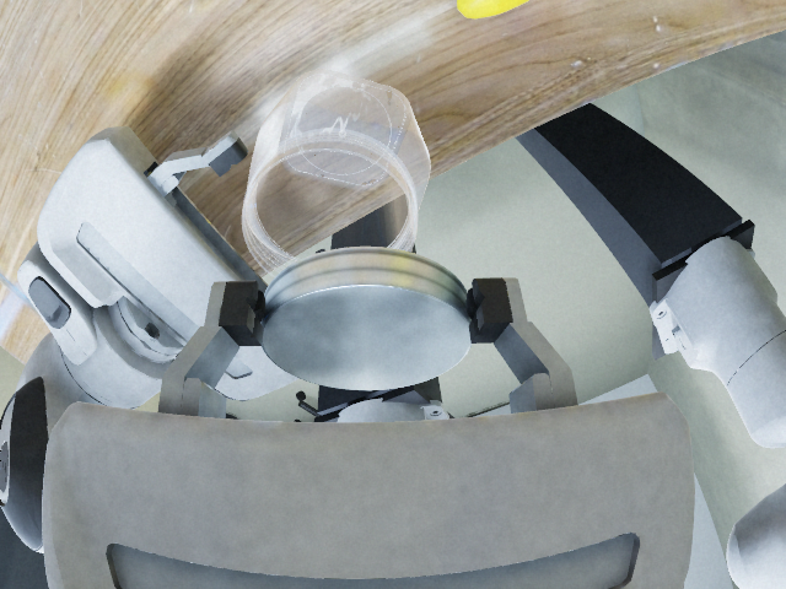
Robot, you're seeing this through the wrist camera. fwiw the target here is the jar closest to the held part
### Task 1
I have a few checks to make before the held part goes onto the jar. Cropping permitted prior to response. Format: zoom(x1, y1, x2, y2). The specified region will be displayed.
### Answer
zoom(120, 70, 580, 530)
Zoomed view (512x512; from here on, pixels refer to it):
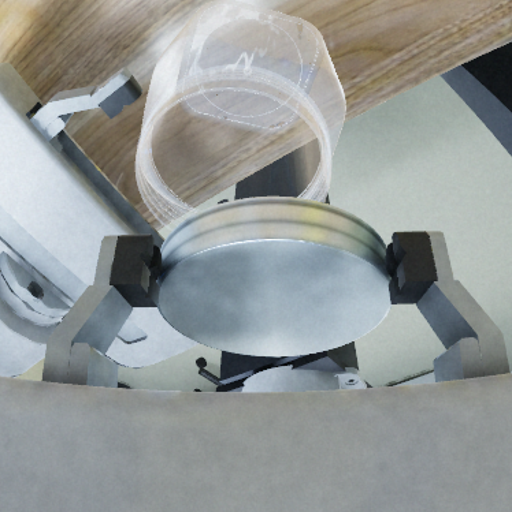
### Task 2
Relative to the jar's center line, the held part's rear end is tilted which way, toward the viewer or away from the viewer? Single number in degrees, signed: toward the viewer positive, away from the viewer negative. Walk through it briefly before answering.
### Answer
If it were straight, the held part would be seen about 47° from end-on
It's seen about 57° from end-on
Its rear end leans 57 - 47 = 10° away from the viewer, so its leading end points toward the viewer
Answer: -10
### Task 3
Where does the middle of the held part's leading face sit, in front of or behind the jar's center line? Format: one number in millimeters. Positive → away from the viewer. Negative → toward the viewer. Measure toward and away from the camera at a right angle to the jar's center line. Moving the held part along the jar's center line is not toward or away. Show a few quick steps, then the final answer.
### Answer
Leading end at [274, 276], jar at [231, 179]
Gap along the axis ≈ 30.0 mm
Pushed straight on, it lands at [273, 222]
Its miss has a component of 41.5 px away from the viewer
Scale that way ≈ 2.0 px/mm
Offset = 41.5 / 2.0 = 20.8 mm
Answer: 20.8
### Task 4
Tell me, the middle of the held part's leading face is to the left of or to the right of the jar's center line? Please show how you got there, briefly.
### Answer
Leading end at [274, 276], jar at [231, 179]
Gap along the axis ≈ 30.0 mm
Pushed straight on, it lands at [273, 222]
Its miss has a component of 43.2 px to the right
Scale that way ≈ 2.52 px/mm
Offset = 43.2 / 2.52 = 17.1 mm
Answer: Right
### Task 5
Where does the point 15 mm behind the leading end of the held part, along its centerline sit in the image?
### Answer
[274, 312]
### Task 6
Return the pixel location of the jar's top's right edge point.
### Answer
[331, 184]
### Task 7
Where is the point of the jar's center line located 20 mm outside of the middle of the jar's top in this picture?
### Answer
[227, 212]
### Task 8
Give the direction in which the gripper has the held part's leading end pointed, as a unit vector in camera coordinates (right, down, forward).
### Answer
[-0.04, -0.80, 0.60]
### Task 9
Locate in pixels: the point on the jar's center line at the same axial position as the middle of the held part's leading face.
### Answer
[225, 231]
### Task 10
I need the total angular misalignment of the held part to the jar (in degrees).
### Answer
10 degrees
